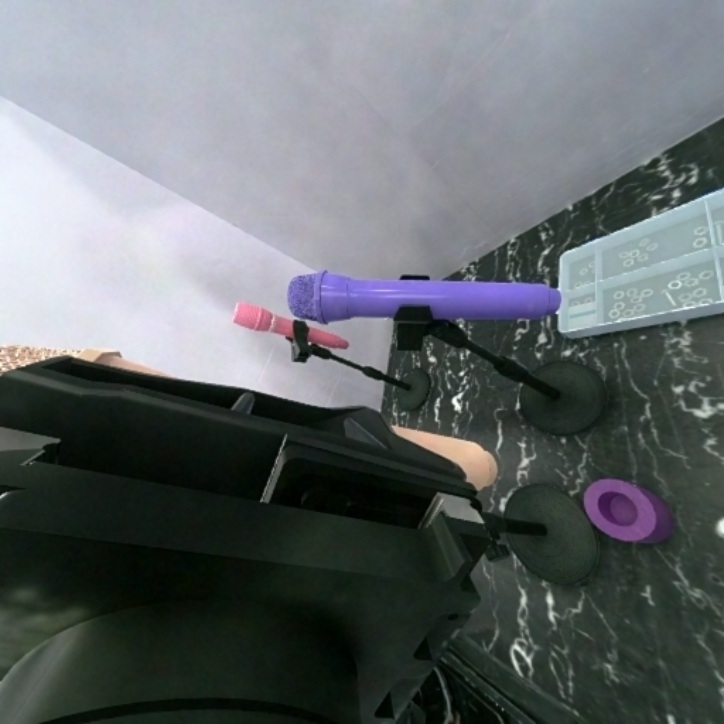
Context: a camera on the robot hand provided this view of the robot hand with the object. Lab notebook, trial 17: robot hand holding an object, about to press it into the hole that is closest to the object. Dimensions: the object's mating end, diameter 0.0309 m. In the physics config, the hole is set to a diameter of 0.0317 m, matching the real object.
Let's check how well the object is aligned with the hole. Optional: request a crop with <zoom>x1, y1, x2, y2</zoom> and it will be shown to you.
<zoom>424, 350, 724, 650</zoom>
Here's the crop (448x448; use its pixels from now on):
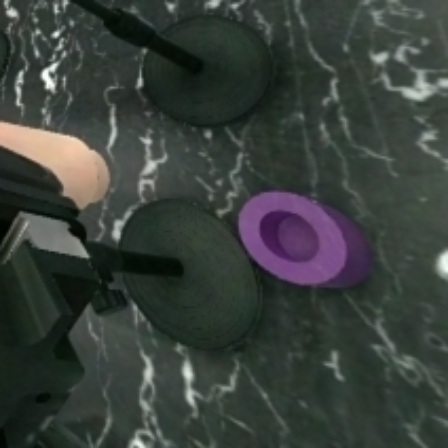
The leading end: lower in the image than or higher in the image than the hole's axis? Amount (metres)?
higher, 0.005 m
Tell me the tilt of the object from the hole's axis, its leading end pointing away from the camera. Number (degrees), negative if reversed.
-7
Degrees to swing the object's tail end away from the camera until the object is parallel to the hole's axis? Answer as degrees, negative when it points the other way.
-7
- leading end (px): [89, 175]
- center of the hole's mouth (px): [287, 235]
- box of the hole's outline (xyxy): [258, 210, 319, 262]
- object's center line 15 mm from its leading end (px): [63, 171]
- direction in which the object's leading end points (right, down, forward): [0.89, 0.24, 0.38]
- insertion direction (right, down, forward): [0.82, 0.34, 0.46]
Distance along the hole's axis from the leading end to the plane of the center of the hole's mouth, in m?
Hard to tell at this size: probably 0.201 to 0.243 m. A closer look would settle it.
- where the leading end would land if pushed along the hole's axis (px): [287, 228]
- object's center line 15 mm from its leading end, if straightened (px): [67, 169]
